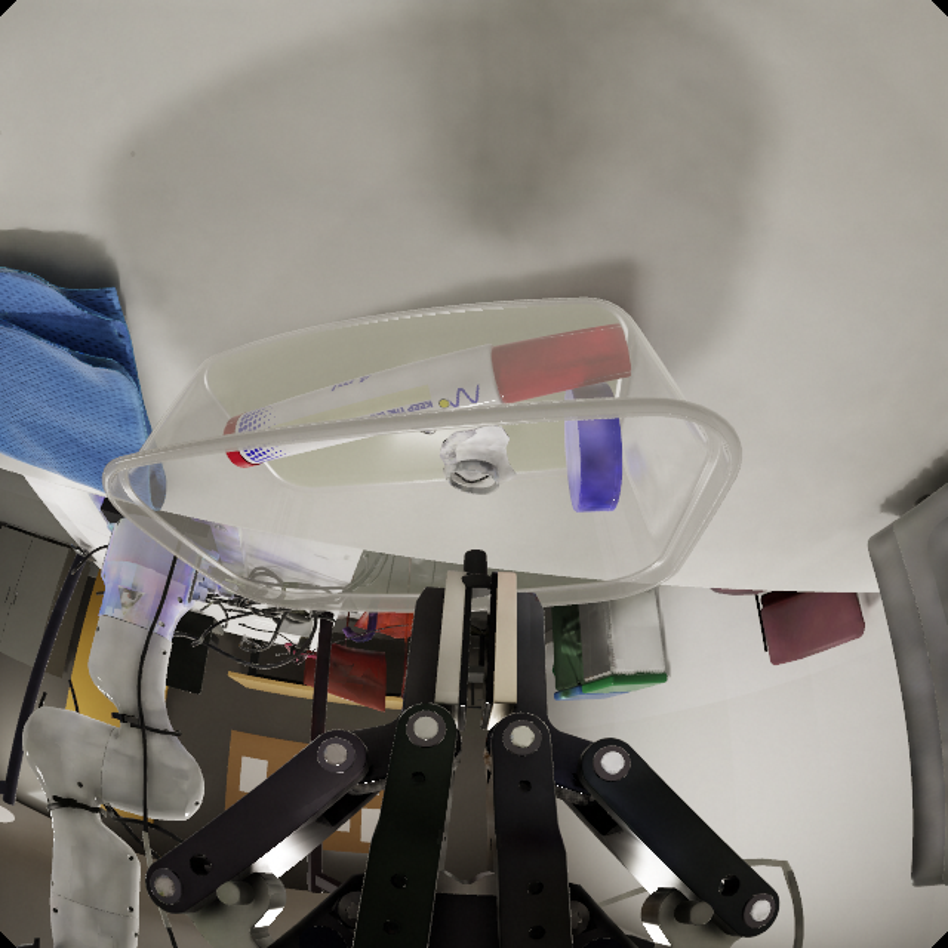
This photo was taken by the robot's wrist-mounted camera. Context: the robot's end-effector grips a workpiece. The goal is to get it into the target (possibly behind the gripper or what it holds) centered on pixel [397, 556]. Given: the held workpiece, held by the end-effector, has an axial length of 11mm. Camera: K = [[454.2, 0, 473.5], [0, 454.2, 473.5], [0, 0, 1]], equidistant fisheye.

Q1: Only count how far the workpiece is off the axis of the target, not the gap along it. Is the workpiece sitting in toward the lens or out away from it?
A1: in

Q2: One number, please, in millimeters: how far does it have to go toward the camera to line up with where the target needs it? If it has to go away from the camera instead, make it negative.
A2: -11 mm

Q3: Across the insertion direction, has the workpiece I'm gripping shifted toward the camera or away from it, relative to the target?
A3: It has shifted toward the camera.

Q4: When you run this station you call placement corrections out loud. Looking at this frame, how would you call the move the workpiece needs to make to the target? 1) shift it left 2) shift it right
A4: 1

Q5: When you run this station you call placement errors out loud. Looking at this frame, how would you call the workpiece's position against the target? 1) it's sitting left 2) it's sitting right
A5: 2
